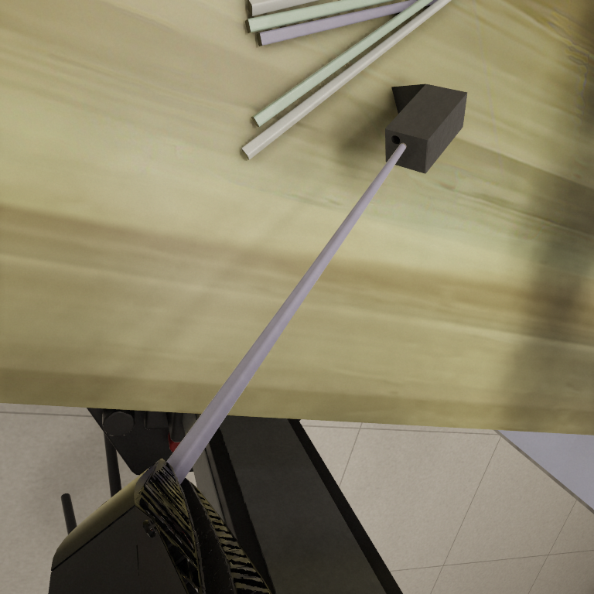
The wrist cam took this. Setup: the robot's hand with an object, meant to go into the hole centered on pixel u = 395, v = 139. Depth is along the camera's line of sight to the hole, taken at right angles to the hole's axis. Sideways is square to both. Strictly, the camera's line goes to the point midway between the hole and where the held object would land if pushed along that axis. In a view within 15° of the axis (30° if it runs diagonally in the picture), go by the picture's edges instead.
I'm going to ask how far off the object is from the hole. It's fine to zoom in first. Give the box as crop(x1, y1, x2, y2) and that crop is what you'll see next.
crop(350, 80, 450, 180)
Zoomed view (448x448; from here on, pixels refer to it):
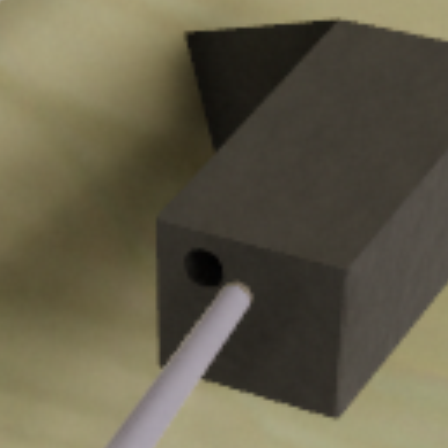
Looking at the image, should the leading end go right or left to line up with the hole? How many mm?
Left, 6 mm
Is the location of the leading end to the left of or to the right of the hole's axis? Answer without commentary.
Right
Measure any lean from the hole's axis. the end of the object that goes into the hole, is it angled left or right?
left
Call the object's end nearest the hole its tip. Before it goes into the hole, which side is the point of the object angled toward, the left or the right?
It's angled toward the left.
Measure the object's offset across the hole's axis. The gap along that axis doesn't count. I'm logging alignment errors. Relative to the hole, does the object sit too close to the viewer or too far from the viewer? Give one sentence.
It sits too close to the viewer.
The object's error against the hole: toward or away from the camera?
Toward
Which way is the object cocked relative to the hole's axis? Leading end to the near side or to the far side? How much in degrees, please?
Far side, 5 deg
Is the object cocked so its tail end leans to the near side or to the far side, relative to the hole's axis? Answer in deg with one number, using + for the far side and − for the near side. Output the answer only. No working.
-5
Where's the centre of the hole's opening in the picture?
[203, 268]
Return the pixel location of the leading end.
[238, 293]
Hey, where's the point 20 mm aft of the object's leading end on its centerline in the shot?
[175, 381]
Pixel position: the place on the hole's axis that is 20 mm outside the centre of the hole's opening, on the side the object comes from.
[128, 352]
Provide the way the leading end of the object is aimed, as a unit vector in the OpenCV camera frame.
[0.50, -0.72, 0.48]
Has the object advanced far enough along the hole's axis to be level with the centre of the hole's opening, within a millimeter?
No
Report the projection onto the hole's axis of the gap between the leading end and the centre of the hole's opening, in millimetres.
9 mm
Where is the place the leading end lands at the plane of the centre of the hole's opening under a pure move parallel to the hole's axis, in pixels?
[270, 256]
